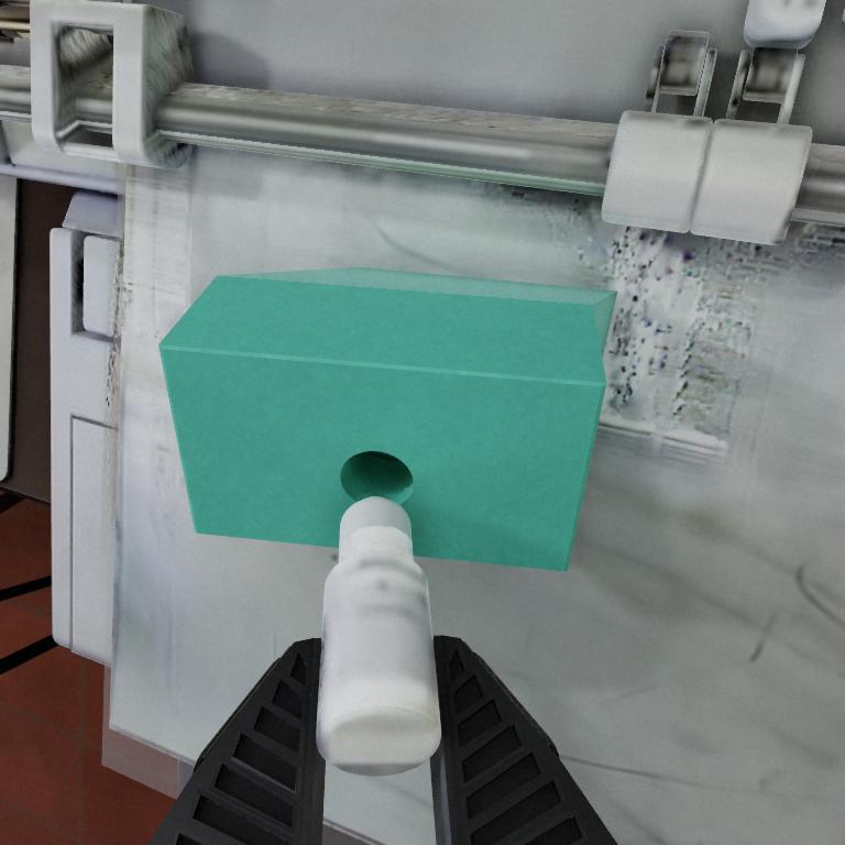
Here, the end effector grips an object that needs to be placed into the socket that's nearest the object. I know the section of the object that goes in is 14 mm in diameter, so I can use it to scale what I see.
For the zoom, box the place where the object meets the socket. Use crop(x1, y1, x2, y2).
crop(230, 390, 570, 730)
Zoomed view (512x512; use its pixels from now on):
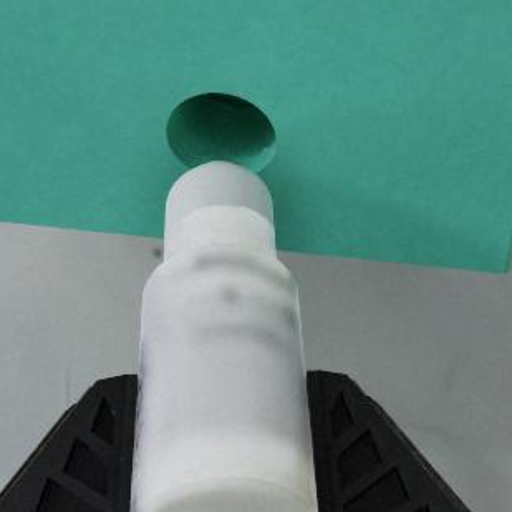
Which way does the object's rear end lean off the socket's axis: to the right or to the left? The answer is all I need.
right
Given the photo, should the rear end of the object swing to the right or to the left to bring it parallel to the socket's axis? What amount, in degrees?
left, 10°
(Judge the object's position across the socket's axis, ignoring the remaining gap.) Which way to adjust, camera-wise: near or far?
Near.
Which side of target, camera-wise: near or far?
Far.
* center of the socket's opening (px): [221, 137]
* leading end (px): [218, 177]
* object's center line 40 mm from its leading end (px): [222, 431]
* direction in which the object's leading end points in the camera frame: [-0.06, -0.58, 0.81]
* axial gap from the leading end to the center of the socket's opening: 3.0 mm
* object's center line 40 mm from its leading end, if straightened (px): [157, 425]
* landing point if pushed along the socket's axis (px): [222, 162]
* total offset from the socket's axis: 4.5 mm
